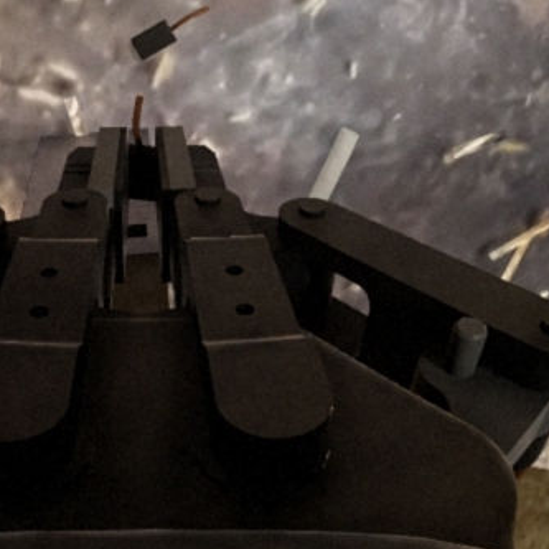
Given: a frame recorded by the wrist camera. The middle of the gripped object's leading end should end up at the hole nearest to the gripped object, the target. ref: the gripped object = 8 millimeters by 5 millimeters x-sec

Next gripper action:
Tilt the gripped object's rear end 3° left and 8° to the far side, pivoting on its leading end. Twist it 15° counterclockwise, as seen from its rear end. Move the gripped object 4.3 mm left. Then guide it straight in.
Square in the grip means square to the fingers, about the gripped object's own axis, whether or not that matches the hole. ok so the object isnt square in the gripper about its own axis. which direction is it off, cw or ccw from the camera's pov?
cw
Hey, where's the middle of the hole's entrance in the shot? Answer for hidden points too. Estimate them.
(128, 231)
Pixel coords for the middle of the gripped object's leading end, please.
(141, 195)
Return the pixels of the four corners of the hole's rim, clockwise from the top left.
(110, 226), (146, 223), (148, 236), (110, 239)
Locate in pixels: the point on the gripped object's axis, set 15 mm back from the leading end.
(141, 146)
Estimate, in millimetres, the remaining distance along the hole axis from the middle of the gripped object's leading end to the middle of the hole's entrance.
10.8 mm
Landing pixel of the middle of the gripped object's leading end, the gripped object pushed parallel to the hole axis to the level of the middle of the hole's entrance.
(144, 230)
